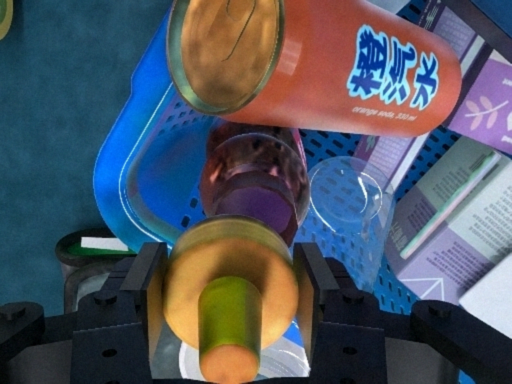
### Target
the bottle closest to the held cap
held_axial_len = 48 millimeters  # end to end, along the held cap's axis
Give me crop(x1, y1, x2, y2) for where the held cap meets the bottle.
crop(80, 104, 360, 384)
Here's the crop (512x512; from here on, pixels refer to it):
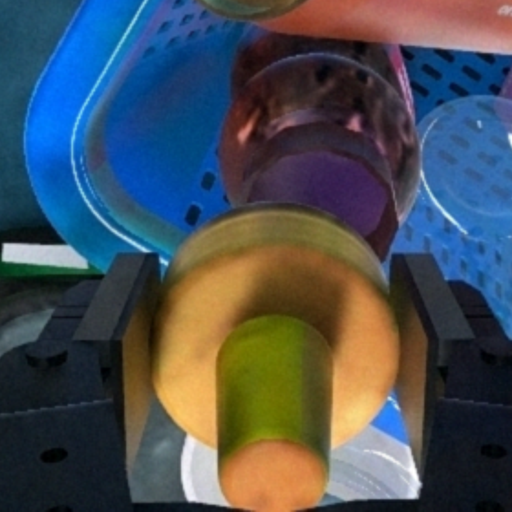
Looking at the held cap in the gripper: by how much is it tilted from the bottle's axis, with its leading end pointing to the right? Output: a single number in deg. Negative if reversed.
-3
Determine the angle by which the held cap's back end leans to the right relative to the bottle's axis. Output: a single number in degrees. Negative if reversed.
3
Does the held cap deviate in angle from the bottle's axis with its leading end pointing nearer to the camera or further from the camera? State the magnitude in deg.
1° further
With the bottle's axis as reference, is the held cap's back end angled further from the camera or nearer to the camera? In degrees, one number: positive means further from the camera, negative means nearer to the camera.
-1
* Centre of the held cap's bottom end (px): (275, 302)
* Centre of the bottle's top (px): (316, 220)
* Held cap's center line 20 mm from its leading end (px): (274, 364)
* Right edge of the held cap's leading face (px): (387, 308)
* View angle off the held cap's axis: 29°
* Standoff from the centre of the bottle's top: 0.035 m
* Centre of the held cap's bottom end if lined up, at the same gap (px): (313, 302)
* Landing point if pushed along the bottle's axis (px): (284, 220)
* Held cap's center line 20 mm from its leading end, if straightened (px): (267, 366)
